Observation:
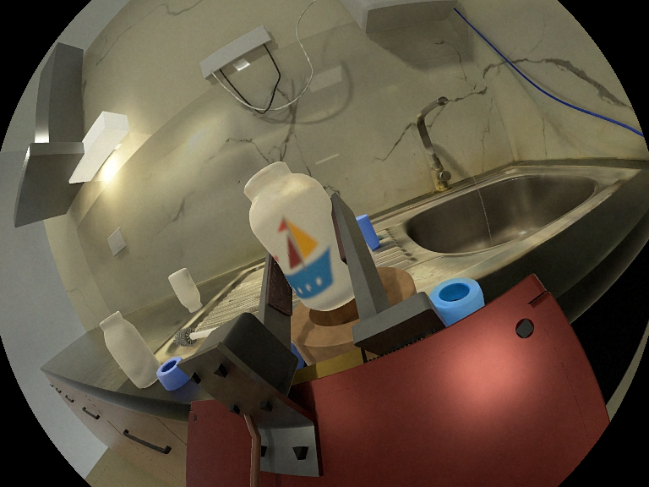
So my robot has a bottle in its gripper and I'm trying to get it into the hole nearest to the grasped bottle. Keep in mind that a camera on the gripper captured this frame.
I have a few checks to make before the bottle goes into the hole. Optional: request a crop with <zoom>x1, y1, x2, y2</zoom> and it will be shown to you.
<zoom>200, 120, 490, 410</zoom>
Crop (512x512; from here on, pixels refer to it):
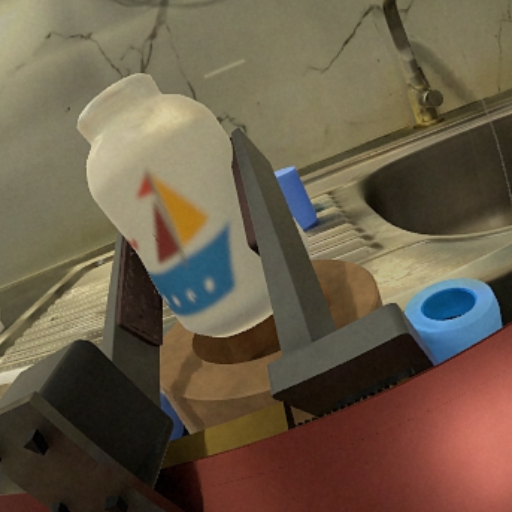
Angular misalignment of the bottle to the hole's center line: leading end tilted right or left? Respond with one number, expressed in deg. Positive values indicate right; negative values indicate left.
+13
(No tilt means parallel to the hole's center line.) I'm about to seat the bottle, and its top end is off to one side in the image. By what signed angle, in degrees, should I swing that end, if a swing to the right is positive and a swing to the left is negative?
13°
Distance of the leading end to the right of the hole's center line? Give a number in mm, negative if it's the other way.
+2.7
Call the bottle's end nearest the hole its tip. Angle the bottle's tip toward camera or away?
away
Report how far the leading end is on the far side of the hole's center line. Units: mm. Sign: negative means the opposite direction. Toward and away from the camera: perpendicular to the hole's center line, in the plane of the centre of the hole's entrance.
-7.2
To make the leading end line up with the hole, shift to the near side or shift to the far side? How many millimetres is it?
far side, 7.2 mm
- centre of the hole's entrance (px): x=260, y=316
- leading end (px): x=260, y=300
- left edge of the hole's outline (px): x=191, y=345
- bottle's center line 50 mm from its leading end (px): x=181, y=195
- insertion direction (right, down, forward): [0.39, 0.90, 0.20]
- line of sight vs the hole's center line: 64 deg
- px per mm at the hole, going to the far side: 1.1
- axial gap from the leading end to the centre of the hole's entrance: 9.9 mm
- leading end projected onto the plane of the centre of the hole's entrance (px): x=269, y=321
